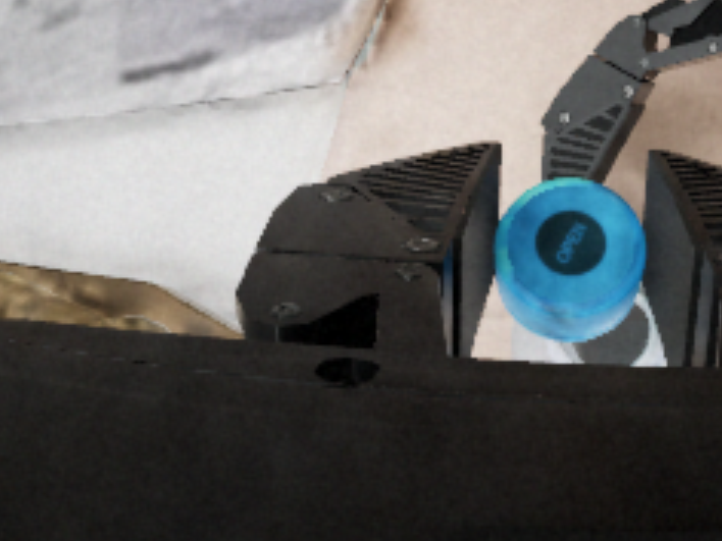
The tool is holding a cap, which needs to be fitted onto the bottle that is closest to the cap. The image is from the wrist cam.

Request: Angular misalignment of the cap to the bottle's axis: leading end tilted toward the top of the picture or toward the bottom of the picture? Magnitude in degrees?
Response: 14 degrees down
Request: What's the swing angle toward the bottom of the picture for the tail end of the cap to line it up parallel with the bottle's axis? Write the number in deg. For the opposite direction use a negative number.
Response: 14
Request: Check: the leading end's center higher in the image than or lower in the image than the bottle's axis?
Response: Higher
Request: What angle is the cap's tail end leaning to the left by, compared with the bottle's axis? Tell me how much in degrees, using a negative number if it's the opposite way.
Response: -8
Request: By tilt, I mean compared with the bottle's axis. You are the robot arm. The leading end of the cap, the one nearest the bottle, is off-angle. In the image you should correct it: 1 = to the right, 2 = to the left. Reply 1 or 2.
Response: 1
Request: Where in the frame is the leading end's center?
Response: (568, 274)
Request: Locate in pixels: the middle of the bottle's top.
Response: (605, 328)
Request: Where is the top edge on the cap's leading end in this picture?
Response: (567, 209)
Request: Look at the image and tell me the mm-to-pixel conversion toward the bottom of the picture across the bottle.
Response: 4.1
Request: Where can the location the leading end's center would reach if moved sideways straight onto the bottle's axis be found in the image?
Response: (598, 320)
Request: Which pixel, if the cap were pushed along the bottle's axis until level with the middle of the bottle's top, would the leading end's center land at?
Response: (579, 287)
